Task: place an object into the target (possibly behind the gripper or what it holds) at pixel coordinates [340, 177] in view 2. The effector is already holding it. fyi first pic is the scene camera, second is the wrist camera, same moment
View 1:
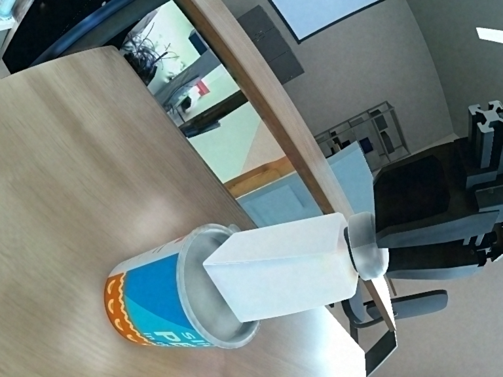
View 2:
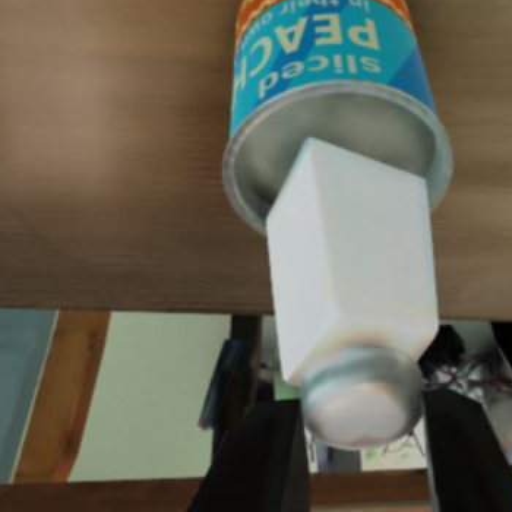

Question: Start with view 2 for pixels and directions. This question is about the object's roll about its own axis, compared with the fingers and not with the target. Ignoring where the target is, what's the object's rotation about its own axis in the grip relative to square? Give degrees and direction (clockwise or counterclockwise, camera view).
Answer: 33° clockwise

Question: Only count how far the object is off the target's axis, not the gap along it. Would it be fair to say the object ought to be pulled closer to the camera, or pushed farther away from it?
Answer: pulled

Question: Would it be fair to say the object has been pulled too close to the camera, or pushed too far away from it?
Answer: pushed

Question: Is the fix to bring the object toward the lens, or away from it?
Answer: Toward the lens, 3.8 mm.

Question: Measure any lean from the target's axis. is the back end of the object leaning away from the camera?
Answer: no

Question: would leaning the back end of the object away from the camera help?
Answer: yes

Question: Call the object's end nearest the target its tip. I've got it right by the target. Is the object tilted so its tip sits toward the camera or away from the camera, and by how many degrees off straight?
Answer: Tip away from the camera, 6°
